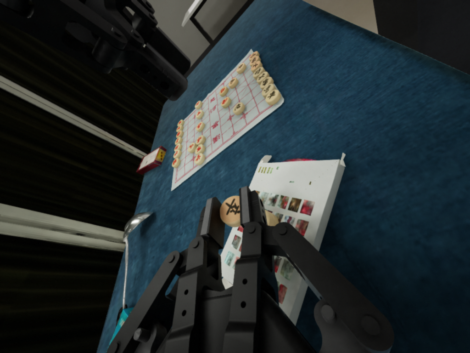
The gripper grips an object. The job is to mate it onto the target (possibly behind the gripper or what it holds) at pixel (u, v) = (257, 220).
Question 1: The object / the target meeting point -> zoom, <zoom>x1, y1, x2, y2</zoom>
<zoom>190, 170, 290, 270</zoom>
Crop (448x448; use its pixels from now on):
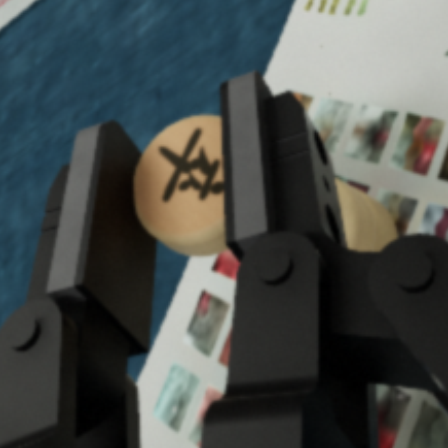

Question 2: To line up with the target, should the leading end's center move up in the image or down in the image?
up

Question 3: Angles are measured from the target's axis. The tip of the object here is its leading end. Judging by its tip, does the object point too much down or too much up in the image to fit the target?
down

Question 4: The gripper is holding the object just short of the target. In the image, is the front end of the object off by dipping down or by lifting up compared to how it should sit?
down

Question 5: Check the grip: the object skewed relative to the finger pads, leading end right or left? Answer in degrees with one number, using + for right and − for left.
0

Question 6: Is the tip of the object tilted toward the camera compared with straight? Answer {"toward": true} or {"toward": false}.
{"toward": false}

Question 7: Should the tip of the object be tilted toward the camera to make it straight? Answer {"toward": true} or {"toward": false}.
{"toward": true}

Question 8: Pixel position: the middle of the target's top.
(303, 227)

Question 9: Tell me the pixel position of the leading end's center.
(211, 193)

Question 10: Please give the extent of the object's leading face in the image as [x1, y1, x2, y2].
[153, 133, 273, 258]

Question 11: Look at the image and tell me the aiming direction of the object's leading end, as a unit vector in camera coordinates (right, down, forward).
[0.42, 0.53, 0.74]

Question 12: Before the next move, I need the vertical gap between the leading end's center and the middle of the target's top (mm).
29

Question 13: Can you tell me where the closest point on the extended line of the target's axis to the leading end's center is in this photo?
(216, 185)

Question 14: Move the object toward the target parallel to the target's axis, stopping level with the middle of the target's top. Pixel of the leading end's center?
(298, 234)
